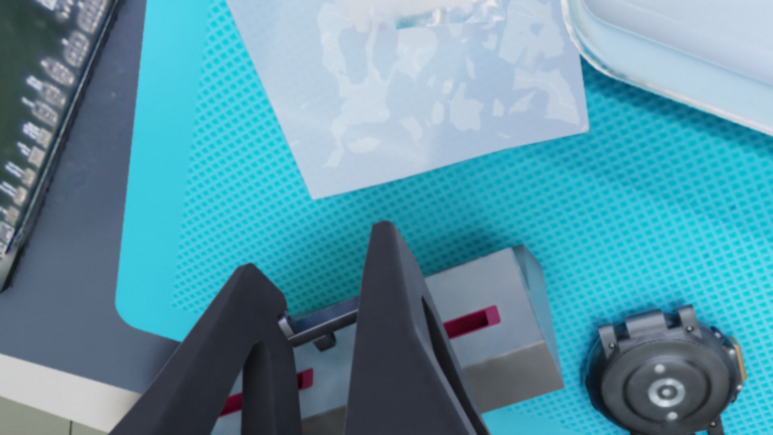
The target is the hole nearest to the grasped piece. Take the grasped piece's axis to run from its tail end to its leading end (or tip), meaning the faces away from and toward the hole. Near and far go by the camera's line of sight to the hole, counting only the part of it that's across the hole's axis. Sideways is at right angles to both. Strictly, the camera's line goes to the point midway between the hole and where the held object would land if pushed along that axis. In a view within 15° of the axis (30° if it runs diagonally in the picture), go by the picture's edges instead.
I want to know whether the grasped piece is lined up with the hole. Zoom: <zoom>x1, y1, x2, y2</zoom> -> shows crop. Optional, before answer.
<zoom>270, 115, 590, 435</zoom>
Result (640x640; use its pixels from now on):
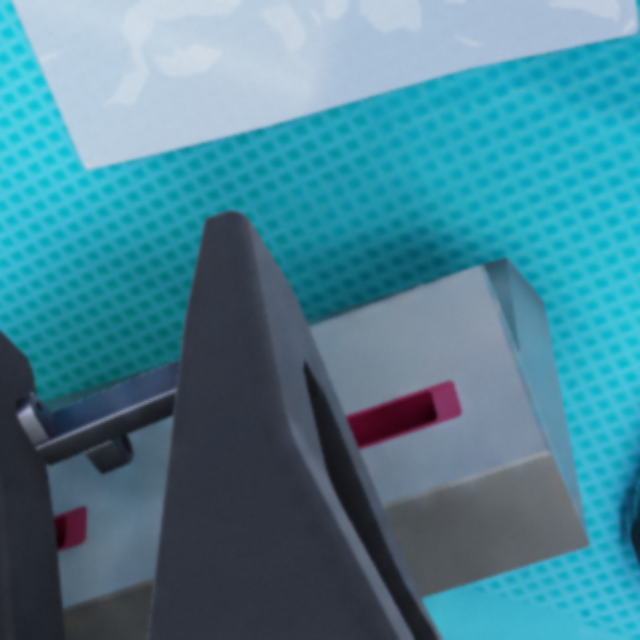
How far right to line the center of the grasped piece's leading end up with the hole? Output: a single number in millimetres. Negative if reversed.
+12.7
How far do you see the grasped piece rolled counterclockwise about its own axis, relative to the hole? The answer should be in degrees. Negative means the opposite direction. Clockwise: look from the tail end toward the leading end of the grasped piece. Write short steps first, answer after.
Across its leading end, its midline runs from (106, 467) to (271, 400)
Matched to the hole, that would run from (106, 463) to (271, 403)
So it's rolled about 3° counterclockwise
So: +3
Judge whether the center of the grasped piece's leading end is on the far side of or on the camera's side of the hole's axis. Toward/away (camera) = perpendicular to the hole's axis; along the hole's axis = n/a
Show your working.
Leading end at (187, 434), hole at (327, 441)
Gap along the axis ≈ 21.8 mm
Pushed straight in, it lands at (267, 548)
Its miss has a component of 56.3 px towards the camera
Scale that way ≈ 6.51 px/mm
Offset = 56.3 / 6.51 = 8.6 mm
So: camera's side
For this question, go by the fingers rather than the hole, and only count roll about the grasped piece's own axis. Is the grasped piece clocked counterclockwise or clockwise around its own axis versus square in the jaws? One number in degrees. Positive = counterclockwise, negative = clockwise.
+7
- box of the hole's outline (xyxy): [222, 390, 438, 491]
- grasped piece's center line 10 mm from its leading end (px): (144, 373)
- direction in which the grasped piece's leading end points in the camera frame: [0.41, 0.71, 0.57]
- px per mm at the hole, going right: 8.2
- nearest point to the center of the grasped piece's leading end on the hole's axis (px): (258, 323)
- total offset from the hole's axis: 15.4 mm
